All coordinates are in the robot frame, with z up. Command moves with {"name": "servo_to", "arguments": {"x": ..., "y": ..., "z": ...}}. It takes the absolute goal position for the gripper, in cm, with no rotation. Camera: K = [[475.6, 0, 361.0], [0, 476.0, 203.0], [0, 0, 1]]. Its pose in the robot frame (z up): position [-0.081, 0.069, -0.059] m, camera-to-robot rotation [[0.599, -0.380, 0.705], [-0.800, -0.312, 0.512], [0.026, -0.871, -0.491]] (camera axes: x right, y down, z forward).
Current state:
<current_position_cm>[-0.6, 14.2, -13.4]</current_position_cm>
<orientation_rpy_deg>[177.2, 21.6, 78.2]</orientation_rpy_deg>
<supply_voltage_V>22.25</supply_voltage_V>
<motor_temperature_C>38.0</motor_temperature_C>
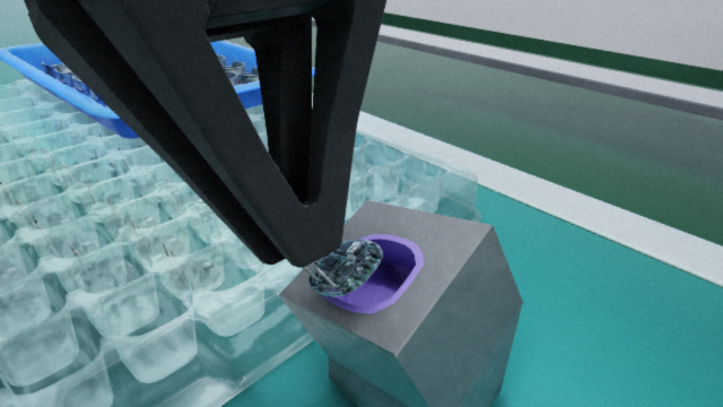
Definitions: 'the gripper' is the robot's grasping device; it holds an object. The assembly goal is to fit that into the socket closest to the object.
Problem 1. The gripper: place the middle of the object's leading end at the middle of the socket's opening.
{"name": "servo_to", "arguments": {"x": 0.3, "y": 13.9, "z": -13.9}}
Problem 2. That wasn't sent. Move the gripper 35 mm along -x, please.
{"name": "servo_to", "arguments": {"x": -4.1, "y": 14.2, "z": -13.4}}
